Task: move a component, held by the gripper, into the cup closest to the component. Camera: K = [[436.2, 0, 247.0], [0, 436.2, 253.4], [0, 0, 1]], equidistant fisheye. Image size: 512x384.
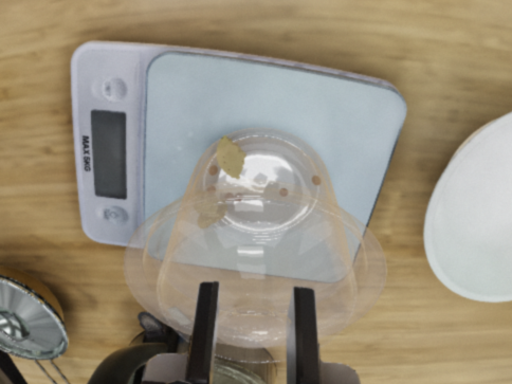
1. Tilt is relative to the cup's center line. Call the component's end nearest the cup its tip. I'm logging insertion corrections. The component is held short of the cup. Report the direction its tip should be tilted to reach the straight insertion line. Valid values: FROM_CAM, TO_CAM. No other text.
FROM_CAM
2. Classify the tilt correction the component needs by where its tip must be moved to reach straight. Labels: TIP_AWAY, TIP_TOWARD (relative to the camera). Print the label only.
TIP_AWAY
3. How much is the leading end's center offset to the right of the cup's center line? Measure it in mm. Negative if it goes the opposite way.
-1.2
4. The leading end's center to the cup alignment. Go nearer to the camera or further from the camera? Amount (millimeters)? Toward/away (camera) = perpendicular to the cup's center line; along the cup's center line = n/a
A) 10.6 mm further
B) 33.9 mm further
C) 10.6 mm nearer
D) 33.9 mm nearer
B
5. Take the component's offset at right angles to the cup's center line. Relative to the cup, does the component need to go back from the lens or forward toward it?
Back from the lens, 33.9 mm.
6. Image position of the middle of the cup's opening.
(256, 303)
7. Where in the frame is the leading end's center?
(255, 258)
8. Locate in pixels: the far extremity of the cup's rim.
(253, 361)
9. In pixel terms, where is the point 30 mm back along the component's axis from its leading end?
(252, 330)
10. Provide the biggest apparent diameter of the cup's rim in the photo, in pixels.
194 px
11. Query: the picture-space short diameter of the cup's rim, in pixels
136 px
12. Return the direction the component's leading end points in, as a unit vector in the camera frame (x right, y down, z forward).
[0.04, -0.79, 0.61]
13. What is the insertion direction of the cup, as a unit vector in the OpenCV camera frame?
[0.04, -0.64, 0.77]
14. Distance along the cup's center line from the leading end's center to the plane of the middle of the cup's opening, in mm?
9.5 mm
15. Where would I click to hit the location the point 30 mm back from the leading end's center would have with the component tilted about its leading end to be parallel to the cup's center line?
(252, 318)
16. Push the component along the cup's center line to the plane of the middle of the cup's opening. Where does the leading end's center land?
(256, 242)
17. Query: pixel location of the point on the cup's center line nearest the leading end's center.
(255, 319)
